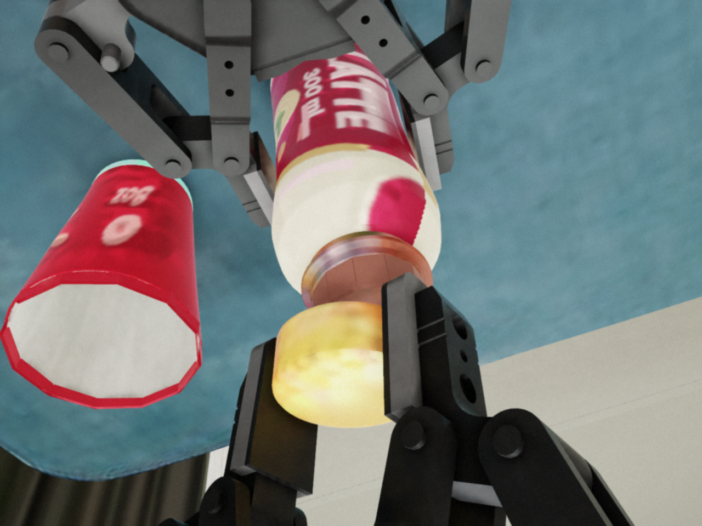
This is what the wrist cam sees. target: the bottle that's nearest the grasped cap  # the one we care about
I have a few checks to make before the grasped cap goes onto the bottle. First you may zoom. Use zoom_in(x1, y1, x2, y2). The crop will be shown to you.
zoom_in(200, 200, 500, 500)
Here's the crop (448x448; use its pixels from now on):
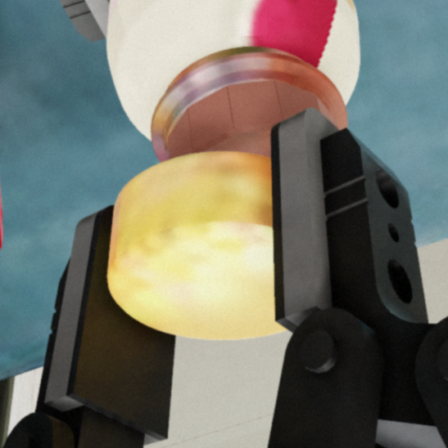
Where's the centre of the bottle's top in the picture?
(261, 190)
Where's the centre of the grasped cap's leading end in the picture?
(223, 211)
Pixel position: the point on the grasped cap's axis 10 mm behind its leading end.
(222, 260)
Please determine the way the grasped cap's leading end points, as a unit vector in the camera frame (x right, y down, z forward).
[0.02, -0.73, 0.68]
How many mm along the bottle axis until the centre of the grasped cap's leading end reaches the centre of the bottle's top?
4.9 mm
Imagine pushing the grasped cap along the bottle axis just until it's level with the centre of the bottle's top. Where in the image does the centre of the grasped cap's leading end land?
(220, 192)
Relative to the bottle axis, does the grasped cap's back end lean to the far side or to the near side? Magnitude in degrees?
Far side, 7 degrees
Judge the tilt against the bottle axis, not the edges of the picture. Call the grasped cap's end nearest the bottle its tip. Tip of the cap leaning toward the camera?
Yes
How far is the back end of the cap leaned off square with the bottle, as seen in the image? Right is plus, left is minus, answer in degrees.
-8°
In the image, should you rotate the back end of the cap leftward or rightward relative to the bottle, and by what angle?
Rightward, 8°
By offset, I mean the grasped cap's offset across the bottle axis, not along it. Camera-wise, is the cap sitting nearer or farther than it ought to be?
nearer
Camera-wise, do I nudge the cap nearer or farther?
farther
